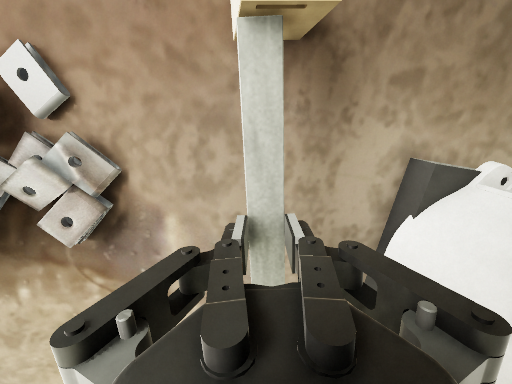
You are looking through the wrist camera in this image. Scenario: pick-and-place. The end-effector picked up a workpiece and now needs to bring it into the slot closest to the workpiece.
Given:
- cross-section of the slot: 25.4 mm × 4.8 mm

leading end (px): [259, 17]
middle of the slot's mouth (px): [281, 6]
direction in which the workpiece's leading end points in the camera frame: [-0.04, -0.95, -0.30]
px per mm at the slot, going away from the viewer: 0.8
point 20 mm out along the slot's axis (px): [282, 52]
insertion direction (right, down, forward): [-0.05, -0.94, -0.33]
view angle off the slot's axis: 71 degrees
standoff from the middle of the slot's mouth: 1.5 mm
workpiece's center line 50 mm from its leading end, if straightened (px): [263, 117]
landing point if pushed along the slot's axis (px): [259, 13]
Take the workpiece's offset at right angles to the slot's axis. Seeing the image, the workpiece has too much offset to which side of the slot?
The left
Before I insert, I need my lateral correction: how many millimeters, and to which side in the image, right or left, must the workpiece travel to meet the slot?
11.3 mm, right
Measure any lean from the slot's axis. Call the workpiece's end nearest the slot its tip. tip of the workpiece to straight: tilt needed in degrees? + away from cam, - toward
-2°
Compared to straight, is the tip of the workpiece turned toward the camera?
No
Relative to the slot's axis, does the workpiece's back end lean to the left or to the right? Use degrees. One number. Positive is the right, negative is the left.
0
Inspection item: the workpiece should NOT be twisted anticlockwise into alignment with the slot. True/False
True
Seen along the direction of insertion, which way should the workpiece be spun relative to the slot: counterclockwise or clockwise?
It should be spun clockwise.
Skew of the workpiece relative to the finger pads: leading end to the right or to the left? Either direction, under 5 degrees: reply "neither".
neither
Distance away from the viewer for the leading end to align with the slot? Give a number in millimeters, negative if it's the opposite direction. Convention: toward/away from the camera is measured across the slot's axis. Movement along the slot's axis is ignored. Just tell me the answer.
-6.6
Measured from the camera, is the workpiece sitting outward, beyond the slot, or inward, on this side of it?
Outward
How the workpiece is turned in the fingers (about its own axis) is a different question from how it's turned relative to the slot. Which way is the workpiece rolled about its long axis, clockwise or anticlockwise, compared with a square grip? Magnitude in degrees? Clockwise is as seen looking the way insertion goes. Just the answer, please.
0 degrees
